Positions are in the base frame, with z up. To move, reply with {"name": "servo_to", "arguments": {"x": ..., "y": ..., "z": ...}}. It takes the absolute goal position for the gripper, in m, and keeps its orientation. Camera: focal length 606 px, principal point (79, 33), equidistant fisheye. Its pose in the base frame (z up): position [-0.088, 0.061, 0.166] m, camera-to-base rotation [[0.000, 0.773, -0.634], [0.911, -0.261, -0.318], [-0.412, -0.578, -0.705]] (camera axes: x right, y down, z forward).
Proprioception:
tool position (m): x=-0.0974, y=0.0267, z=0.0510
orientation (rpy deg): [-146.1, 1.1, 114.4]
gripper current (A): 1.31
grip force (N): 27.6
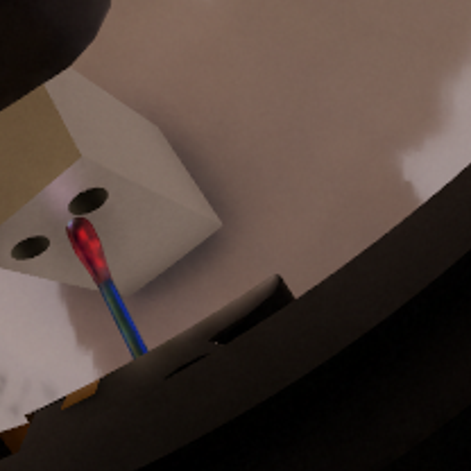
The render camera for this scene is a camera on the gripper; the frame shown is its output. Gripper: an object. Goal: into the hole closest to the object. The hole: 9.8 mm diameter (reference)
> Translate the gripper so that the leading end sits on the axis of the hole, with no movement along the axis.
{"name": "servo_to", "arguments": {"x": -0.0995, "y": 0.0312, "z": 0.0524}}
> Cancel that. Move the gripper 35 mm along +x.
{"name": "servo_to", "arguments": {"x": -0.0624, "y": 0.0267, "z": 0.0510}}
